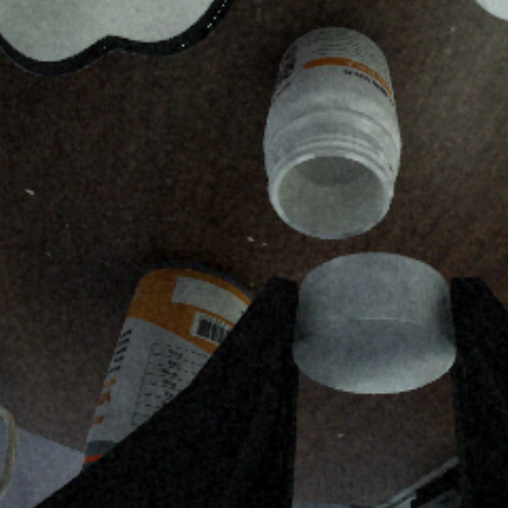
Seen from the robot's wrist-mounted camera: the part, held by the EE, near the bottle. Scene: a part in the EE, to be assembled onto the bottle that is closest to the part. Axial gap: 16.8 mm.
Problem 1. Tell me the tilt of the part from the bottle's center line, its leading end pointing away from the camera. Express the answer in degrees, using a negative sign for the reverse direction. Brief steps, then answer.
If it were straight, the part would be seen about 53° from end-on
It's seen about 54° from end-on
Its rear end leans 54 - 53 = 1° away from the camera, so its leading end points towards the camera
=> -1

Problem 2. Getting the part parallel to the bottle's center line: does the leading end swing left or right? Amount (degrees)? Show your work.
Leading end at (374,299)
10 mm back along its center line: (374,340)
If it were straight, that would be at (377,340)
The difference has a component of 3.1 px left
At about 5.48 px/mm, that's 3.1 / 5.48 = 0.6 mm
Its rear end leans asin(0.6 / 10) = 3° that way, so its leading end points right
=> Left, 3 degrees

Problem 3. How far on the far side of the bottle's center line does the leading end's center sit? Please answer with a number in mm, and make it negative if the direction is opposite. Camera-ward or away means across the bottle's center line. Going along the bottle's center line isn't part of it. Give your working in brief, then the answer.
Leading end at (374,299), bottle at (331,198)
Gap along the axis ≈ 16.8 mm
Pushed straight on, it lands at (370,239)
Its miss has a component of 41.8 px away from the camera
Scale that way ≈ 3.28 px/mm
Offset = 41.8 / 3.28 = 12.7 mm
=> 12.7
